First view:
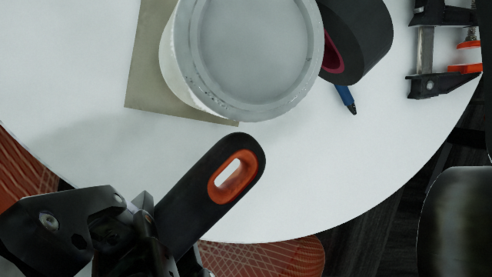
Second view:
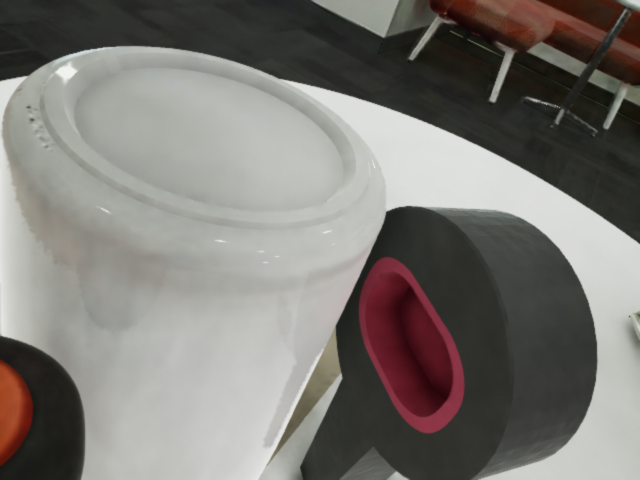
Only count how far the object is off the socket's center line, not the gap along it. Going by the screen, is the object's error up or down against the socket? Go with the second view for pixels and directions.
The error is down on the screen.
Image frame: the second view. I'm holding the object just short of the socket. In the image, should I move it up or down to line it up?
up
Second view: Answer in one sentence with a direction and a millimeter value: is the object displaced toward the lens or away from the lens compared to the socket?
It is displaced 15.2 mm toward the lens.
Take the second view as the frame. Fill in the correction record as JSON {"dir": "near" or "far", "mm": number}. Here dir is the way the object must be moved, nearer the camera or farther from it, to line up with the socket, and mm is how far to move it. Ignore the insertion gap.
{"dir": "far", "mm": 15.2}
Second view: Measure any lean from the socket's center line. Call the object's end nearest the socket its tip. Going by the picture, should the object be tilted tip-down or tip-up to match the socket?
tip-up
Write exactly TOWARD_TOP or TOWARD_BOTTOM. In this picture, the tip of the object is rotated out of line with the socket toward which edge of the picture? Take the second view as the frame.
TOWARD_BOTTOM
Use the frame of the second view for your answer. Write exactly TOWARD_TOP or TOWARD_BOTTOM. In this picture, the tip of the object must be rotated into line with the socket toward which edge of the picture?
TOWARD_TOP
